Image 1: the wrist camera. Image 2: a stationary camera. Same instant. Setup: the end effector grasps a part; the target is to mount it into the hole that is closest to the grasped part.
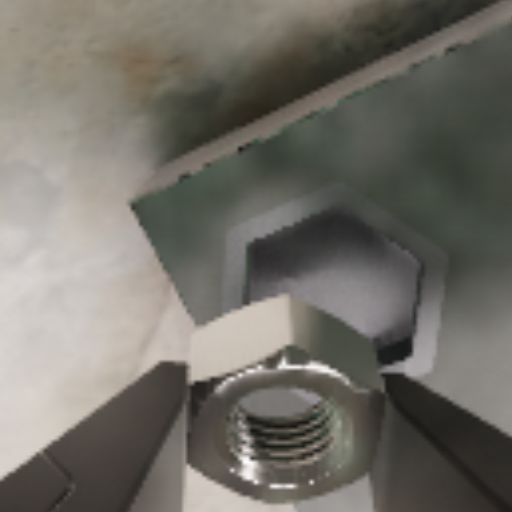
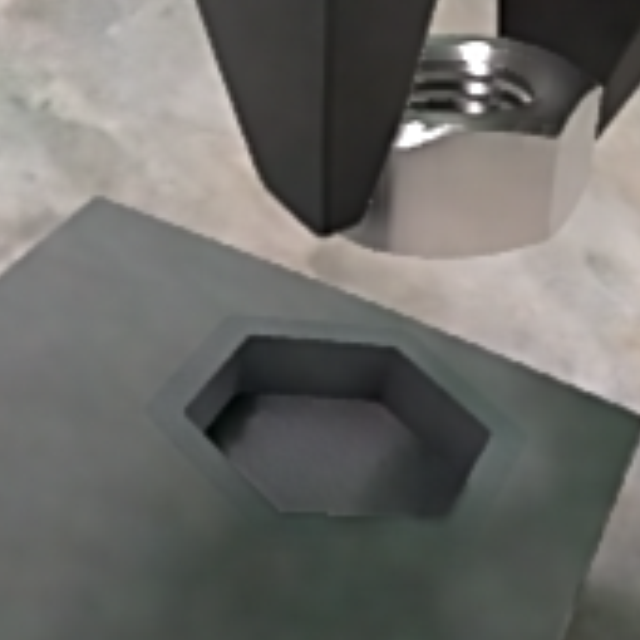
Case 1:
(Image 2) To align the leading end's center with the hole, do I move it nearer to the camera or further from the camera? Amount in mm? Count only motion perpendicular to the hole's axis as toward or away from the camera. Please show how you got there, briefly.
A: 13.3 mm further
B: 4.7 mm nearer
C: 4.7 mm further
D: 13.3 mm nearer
Image 2: leading end at (445, 202), hole at (341, 421)
Image 1: leading end at (277, 371), hole at (329, 300)
Let g be the gap along the axis, d the offset away from image 2's camera, and s the offset to the right in image 2
s ≈ 3.0 mm
In image 2 it looks 21.8 mm out along the axis: 0.81 g + 0.59 d - 0.01 s = 21.8
In image 1 it looks -5.5 mm across the axis (right is positive): -0.73 d - 0.68 s = -5.5
Solving: g = 23.5 mm, d = 4.7 mm
Final answer: B

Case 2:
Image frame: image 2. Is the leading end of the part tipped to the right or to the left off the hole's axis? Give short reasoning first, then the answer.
Leading end at (445, 202)
10 mm back along its center line: (452, 102)
If it were straight, that would be at (480, 107)
The difference has a component of 28.6 px to the left
At about 11.14 px/mm, that's 28.6 / 11.14 = 2.6 mm
Its tail end leans asin(2.6 / 10) = 15° that way, so its leading end points to the right
Final answer: right

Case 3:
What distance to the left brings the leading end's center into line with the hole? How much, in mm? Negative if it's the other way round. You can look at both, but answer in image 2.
3.0
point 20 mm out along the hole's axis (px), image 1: (321, 358)
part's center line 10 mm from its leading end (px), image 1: (281, 423)
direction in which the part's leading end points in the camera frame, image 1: [0.05, -0.52, 0.85]
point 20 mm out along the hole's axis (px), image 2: (395, 248)
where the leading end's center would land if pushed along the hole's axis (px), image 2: (378, 402)
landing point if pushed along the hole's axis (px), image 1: (294, 301)

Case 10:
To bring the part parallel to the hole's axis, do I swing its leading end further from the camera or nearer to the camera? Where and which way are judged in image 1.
further

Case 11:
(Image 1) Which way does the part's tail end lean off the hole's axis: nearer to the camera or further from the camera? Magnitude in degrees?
further, 10°
